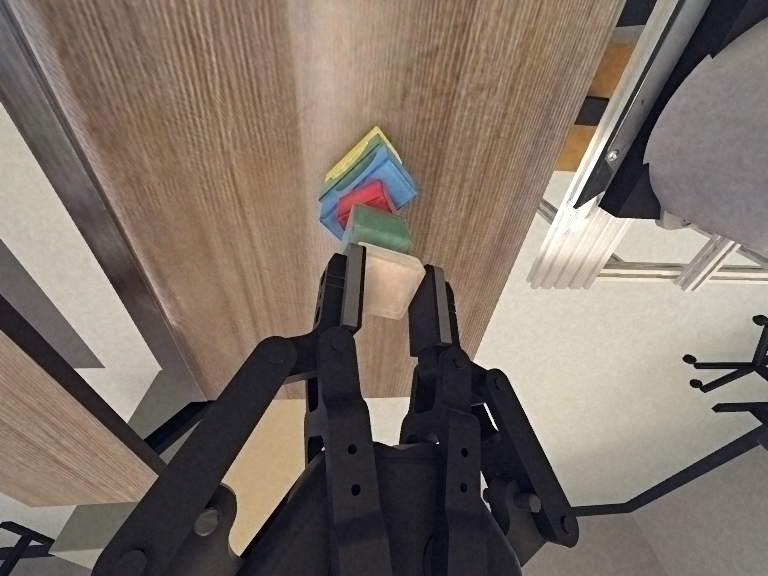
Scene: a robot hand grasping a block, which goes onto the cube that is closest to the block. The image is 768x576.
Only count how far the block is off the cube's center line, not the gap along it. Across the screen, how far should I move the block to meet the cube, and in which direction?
0.9 mm to the left
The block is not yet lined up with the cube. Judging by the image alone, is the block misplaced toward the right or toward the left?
Toward the right
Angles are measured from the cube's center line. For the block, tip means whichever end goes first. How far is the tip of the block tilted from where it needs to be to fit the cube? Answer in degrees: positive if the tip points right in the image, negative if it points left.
-6.8°
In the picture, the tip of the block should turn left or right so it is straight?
right
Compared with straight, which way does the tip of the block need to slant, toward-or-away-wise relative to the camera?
Toward the camera
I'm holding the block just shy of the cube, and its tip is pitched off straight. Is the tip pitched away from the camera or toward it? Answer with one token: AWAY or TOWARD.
AWAY
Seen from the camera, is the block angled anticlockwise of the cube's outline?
No
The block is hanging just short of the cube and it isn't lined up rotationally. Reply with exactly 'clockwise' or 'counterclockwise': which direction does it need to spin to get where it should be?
counterclockwise
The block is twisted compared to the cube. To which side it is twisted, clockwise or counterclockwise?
Clockwise
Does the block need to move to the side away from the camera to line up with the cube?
No
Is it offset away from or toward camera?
Away
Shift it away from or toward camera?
Toward
